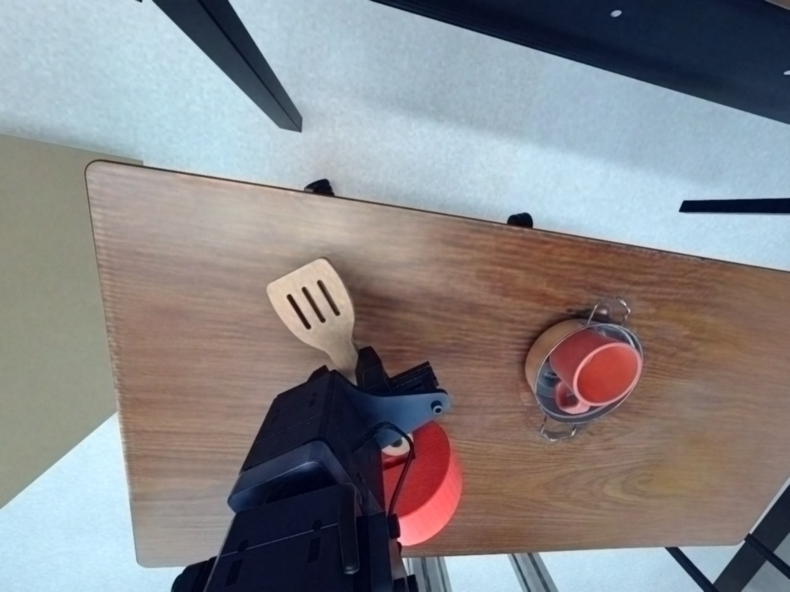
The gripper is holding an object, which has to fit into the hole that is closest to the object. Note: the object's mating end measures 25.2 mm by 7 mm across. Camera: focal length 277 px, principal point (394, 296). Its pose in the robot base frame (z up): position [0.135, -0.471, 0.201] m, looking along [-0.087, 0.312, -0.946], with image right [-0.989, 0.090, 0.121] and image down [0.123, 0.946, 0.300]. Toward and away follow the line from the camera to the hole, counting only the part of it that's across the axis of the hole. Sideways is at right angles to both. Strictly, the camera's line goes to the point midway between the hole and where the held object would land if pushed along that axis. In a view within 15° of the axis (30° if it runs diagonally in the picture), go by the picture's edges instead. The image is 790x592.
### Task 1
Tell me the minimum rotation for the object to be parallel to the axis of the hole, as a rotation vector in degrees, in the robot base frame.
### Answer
[0, 0, -1]
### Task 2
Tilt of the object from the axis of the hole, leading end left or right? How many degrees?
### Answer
right, 1°
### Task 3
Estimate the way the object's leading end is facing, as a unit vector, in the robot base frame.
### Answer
[-0.33, 0.94, 0.01]
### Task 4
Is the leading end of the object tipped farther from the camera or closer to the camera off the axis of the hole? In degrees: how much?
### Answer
closer, 1°
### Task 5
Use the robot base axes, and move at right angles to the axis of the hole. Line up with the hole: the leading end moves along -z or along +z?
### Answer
+z
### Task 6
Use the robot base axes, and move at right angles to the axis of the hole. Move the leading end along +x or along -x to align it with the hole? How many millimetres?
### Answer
+x, 6 mm
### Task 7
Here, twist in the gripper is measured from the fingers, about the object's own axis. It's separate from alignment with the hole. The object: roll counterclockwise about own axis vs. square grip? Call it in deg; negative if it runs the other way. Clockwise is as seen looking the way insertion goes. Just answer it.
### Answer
-3
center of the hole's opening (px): (398, 459)
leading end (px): (402, 450)
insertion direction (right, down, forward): [0.39, 0.86, 0.32]
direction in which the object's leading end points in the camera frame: [0.41, 0.85, 0.32]
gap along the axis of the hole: 5 mm
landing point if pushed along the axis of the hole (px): (405, 454)
